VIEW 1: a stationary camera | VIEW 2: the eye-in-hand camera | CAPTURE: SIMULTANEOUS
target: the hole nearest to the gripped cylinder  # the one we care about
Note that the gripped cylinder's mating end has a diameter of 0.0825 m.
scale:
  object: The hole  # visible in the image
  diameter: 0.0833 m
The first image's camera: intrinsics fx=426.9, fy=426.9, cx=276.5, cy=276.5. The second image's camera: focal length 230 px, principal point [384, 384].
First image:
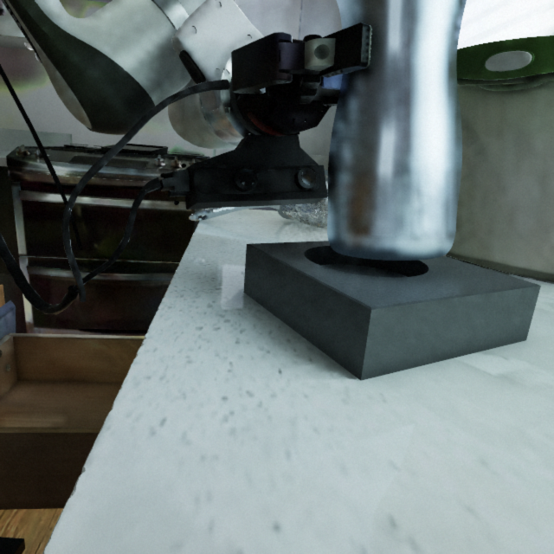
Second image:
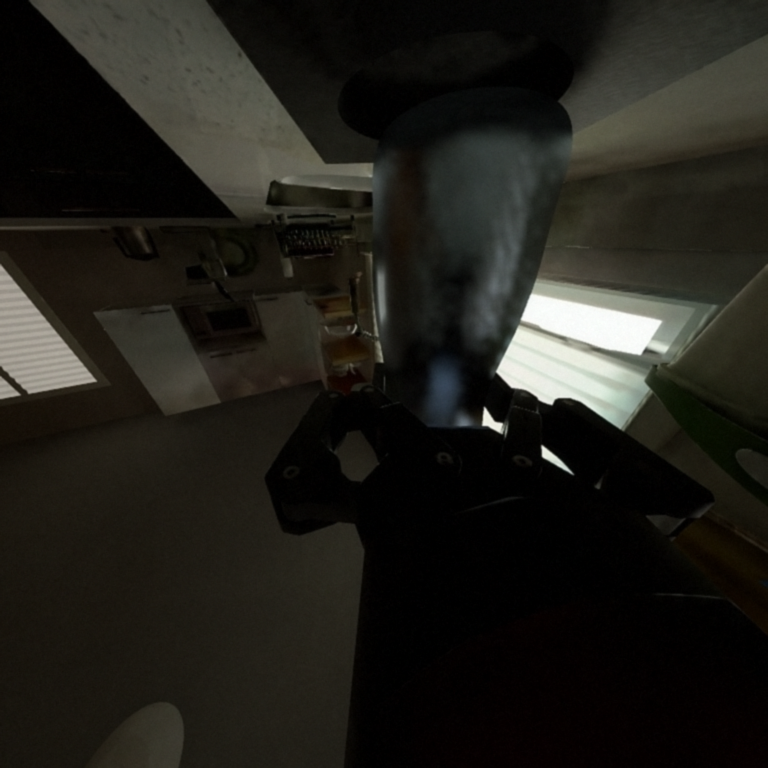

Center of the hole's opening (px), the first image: [365, 259]
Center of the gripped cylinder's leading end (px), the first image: [387, 251]
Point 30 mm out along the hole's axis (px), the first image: [371, 215]
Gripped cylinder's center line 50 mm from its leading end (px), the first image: [392, 175]
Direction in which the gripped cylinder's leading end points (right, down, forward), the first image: [0.00, 0.97, 0.22]
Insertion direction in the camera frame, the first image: [-0.08, 0.96, 0.28]
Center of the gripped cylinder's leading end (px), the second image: [466, 141]
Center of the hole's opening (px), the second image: [444, 110]
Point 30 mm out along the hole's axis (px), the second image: [436, 205]
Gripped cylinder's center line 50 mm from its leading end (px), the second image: [449, 268]
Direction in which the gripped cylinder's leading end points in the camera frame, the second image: [0.02, -0.89, -0.46]
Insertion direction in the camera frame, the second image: [-0.02, -0.84, -0.54]
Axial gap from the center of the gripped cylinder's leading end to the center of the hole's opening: 7.2 mm
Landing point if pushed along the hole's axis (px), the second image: [468, 117]
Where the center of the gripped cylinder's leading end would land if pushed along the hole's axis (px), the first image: [386, 261]
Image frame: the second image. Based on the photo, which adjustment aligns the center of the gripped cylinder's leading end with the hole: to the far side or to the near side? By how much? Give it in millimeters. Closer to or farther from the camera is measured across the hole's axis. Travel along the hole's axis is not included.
Near side, 10.5 mm
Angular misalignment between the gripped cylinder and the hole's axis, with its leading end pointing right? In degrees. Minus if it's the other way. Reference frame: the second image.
1
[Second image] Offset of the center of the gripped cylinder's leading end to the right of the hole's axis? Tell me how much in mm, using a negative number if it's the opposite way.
10.0
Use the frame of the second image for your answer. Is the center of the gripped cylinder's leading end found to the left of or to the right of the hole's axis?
Right
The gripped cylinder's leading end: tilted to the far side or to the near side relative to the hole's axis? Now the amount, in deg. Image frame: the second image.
Far side, 6°
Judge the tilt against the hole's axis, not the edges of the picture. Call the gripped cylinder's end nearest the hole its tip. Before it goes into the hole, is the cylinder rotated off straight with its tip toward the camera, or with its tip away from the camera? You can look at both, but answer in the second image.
It's rotated with its tip away from the camera.
